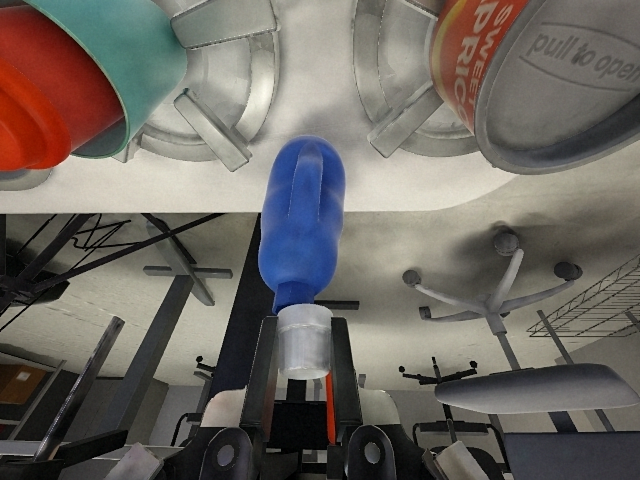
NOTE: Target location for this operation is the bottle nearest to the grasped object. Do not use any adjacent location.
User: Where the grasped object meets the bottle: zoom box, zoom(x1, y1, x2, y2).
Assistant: zoom(240, 270, 370, 400)
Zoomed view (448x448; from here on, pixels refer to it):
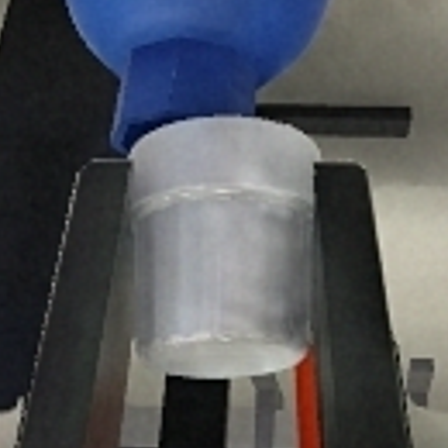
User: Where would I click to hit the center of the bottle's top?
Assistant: (181, 145)
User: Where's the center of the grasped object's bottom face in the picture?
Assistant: (225, 157)
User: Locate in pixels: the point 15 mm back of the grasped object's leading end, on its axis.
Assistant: (223, 279)
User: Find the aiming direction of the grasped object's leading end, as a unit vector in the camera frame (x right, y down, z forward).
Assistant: [-0.02, -0.75, 0.66]
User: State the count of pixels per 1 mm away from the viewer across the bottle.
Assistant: 3.1
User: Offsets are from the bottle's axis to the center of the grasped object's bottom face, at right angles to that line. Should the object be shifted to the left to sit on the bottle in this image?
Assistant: Yes
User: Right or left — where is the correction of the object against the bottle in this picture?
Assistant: Left
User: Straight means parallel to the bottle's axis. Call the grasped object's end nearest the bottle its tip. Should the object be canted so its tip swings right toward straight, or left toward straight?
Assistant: Right
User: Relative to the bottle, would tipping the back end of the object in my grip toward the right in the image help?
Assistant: No
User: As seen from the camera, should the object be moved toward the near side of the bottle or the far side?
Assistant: far
